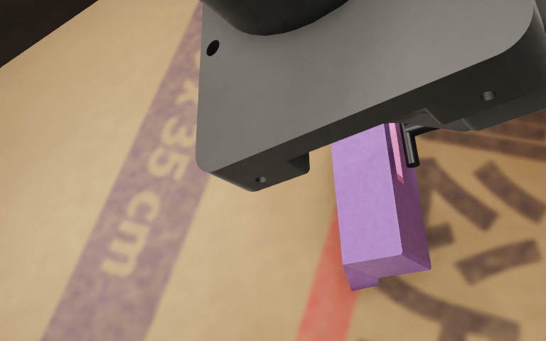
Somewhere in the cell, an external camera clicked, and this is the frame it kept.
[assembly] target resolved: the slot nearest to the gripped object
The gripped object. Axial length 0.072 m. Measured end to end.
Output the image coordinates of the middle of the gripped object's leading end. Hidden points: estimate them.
(400, 132)

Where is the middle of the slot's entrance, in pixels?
(394, 139)

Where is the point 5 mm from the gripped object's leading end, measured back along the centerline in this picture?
(413, 128)

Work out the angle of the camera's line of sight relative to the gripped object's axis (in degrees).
78

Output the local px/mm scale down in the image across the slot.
2.7

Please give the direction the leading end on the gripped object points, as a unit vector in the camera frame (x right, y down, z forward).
[-0.86, 0.25, 0.45]

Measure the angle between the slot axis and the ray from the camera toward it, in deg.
75

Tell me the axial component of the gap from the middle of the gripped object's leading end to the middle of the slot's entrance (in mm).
3.2

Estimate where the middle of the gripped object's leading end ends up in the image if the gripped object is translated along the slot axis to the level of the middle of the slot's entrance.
(392, 134)

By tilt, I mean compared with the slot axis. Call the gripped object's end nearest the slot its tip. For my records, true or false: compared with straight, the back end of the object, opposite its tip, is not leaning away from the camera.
False

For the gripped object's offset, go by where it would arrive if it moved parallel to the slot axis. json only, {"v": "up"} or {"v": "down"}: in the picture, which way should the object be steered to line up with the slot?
{"v": "down"}

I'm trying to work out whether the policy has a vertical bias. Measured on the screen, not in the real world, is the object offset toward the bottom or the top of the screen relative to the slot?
Top
